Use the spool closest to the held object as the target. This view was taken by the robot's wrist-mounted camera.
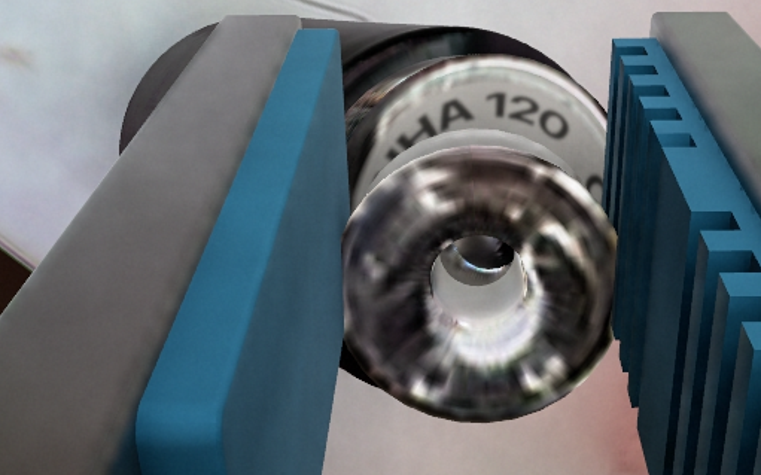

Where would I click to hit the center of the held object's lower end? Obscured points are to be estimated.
[476, 250]
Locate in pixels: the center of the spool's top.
[492, 227]
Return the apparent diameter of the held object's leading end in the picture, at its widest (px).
251 px
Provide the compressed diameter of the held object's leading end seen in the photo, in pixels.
238 px
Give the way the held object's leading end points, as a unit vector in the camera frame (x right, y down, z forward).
[0.00, -0.27, 0.96]
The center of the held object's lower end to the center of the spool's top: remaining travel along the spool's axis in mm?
7.8 mm
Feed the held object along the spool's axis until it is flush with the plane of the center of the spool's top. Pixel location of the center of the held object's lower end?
[443, 237]
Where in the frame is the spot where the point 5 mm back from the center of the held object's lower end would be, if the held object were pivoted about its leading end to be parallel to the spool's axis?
[501, 259]
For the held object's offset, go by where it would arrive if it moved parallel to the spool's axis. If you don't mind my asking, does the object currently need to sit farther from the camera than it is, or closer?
farther
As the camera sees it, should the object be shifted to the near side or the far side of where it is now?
the far side
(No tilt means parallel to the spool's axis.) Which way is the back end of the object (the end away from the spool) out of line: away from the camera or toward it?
Toward it
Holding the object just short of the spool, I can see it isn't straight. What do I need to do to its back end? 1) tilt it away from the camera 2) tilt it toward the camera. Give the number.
1
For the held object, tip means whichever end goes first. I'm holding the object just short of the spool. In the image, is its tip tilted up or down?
Up
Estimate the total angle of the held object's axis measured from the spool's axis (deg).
24°
